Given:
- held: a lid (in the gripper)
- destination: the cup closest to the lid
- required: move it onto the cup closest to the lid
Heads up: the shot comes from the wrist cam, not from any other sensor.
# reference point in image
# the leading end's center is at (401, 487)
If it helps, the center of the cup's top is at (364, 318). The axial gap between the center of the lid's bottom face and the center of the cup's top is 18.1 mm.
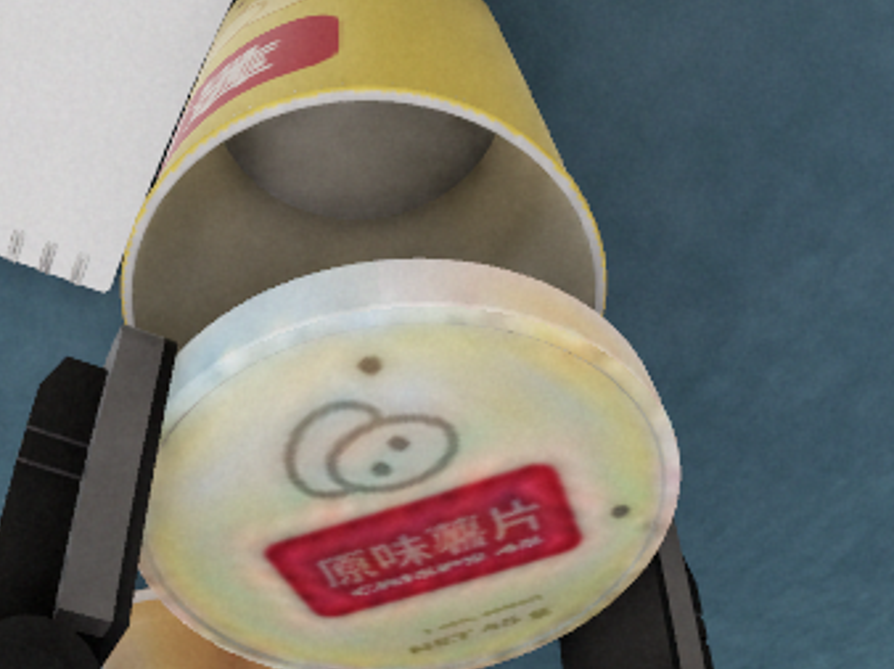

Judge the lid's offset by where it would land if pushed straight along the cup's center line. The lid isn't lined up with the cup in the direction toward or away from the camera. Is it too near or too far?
Too far
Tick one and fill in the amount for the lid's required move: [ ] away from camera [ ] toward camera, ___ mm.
Toward camera, 15 mm
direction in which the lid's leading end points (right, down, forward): [-0.10, -0.68, 0.73]
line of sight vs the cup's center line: 37°
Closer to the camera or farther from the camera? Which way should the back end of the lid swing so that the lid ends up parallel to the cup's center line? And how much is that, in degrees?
farther, 1°
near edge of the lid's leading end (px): (392, 258)
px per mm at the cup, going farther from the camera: 5.9
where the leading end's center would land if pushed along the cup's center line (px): (395, 396)
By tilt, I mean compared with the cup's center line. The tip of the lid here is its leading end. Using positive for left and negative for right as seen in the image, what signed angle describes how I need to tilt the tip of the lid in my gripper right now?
-2°
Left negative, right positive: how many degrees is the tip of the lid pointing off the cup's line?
-2°
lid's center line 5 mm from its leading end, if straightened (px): (403, 516)
